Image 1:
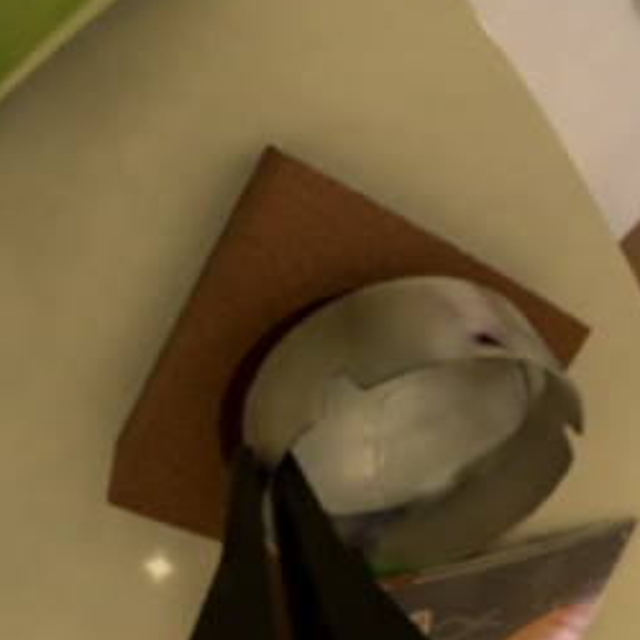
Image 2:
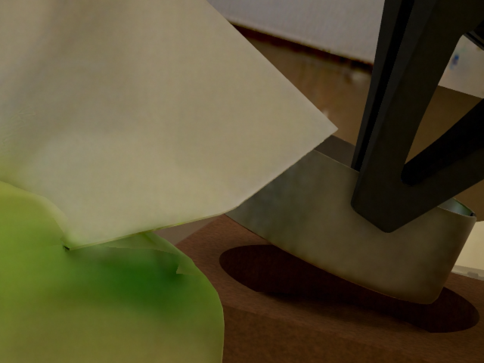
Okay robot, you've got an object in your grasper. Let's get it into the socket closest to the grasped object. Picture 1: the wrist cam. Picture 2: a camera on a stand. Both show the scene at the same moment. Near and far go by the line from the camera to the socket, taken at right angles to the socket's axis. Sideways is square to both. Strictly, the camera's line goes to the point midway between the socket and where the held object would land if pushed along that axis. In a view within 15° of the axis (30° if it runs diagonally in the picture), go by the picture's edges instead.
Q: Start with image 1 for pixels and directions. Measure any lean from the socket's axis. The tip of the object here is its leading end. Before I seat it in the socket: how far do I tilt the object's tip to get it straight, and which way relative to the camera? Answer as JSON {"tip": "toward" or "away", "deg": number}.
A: {"tip": "away", "deg": 12}

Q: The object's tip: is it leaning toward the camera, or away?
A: toward

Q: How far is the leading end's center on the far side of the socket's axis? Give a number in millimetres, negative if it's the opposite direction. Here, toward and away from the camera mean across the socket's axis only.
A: -7

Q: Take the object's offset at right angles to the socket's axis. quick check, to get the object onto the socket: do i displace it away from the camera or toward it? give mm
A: away from the camera, 7 mm

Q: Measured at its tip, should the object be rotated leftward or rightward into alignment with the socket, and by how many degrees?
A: Leftward, 7°

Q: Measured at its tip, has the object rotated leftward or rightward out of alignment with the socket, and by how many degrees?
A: Rightward, 7°
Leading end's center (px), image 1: (394, 403)
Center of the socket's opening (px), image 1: (362, 423)
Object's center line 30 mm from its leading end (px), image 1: (430, 488)
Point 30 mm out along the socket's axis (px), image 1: (394, 485)
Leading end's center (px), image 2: (315, 245)
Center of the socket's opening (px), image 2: (349, 286)
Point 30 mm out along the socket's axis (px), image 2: (370, 193)
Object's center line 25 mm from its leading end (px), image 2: (350, 173)
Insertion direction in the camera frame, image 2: [-0.21, 0.96, 0.20]
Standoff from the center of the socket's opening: 10 mm
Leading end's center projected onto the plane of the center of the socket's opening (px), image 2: (308, 275)
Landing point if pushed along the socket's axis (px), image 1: (384, 386)
